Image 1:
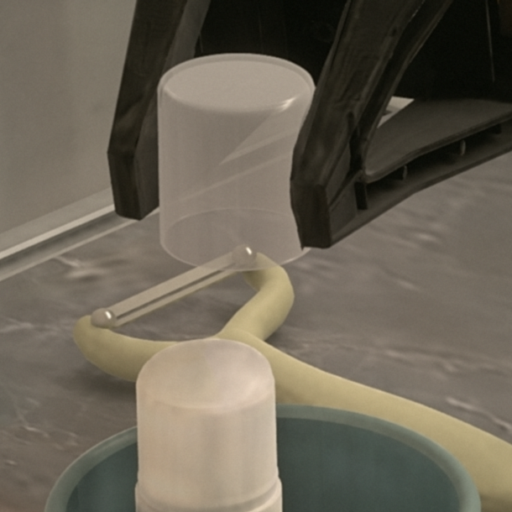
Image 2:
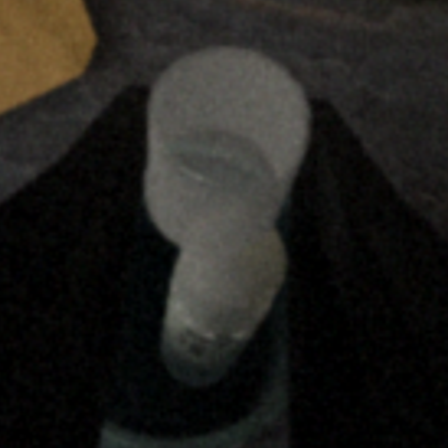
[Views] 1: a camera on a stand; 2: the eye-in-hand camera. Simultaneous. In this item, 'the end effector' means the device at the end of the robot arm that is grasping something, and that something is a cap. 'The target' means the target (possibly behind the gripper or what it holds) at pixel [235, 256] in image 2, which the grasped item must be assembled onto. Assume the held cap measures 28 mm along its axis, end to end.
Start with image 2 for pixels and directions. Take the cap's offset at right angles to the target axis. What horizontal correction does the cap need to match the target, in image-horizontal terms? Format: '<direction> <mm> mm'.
right 8 mm

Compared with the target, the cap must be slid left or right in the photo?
Right

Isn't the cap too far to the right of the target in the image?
No

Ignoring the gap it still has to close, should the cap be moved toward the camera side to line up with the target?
Yes

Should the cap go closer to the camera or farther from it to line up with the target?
Closer
